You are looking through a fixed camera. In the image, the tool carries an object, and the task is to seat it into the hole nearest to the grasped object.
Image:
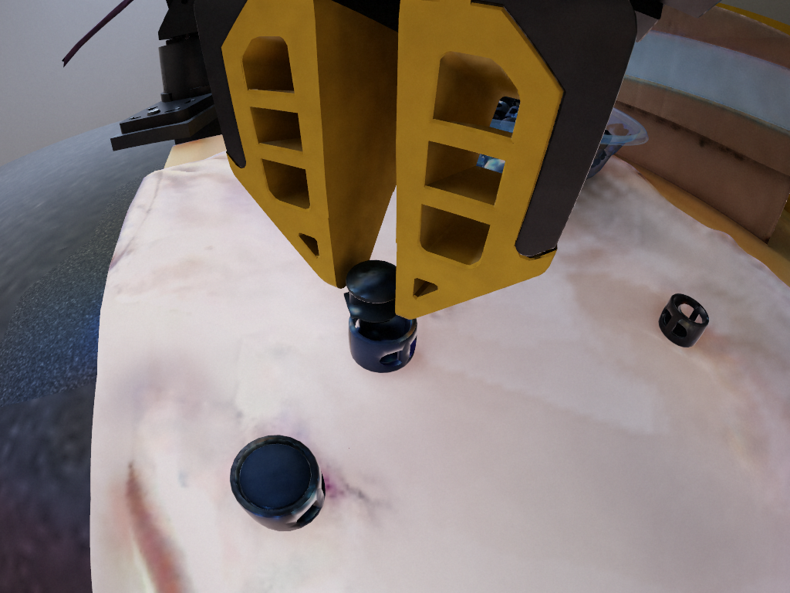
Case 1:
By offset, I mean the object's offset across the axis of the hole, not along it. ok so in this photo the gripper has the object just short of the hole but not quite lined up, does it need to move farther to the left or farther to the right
farther to the right
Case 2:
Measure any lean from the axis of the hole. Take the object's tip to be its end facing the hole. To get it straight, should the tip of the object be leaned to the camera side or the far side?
Lean it 4.1° to the camera side.
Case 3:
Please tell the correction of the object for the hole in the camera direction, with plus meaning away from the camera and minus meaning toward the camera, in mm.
-3 mm
